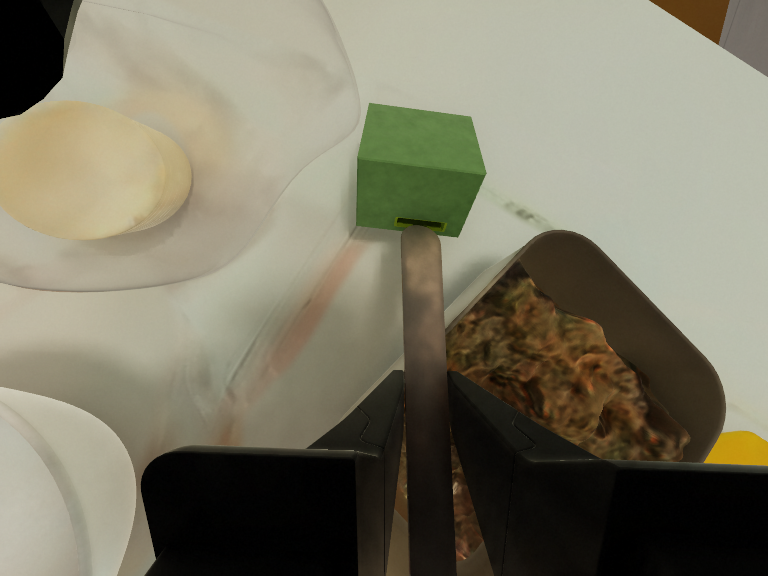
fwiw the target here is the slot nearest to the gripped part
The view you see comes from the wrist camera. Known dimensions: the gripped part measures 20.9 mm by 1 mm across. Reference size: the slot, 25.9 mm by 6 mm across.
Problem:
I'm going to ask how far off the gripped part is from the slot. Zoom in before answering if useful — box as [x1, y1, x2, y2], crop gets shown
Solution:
[310, 140, 520, 350]
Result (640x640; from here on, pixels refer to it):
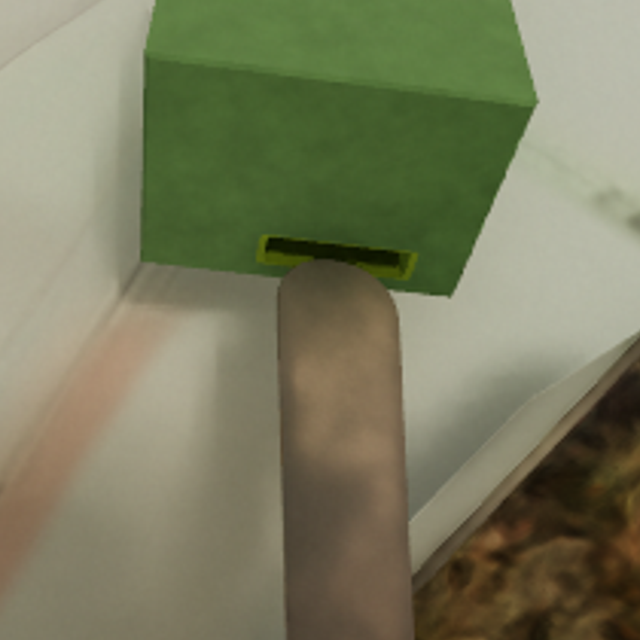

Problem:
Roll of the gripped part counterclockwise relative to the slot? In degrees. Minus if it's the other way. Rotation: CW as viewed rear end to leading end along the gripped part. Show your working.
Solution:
Across its leading end, its midline runs from [306, 257] to [366, 267]
Matched to the slot, that would run from [306, 259] to [367, 265]
So it's rolled about 5° clockwise
So: -5

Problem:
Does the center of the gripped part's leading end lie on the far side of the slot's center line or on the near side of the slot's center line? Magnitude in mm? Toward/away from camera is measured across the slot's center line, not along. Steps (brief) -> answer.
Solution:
Leading end at [336, 262], slot at [336, 257]
Gap along the axis ≈ 5.4 mm
Pushed straight in, it lands at [336, 241]
Its miss has a component of 16.2 px to the near side
Scale that way ≈ 4.34 px/mm
Offset = 16.2 / 4.34 = 3.7 mm
So: 3.7 mm to the near side

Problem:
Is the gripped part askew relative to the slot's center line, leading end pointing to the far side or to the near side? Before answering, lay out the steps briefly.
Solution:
If it were straight, the gripped part would be seen about 42° from end-on
It's seen about 44° from end-on
Its rear end leans 44 - 42 = 2° to the far side, so its leading end points to the near side
So: Near side
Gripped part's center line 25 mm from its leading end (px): [340, 375]
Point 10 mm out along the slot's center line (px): [337, 297]
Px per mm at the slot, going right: 5.6
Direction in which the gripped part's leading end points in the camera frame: [0.05, -0.83, 0.55]
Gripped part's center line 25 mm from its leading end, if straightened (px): [339, 371]
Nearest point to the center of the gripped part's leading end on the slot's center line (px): [336, 278]
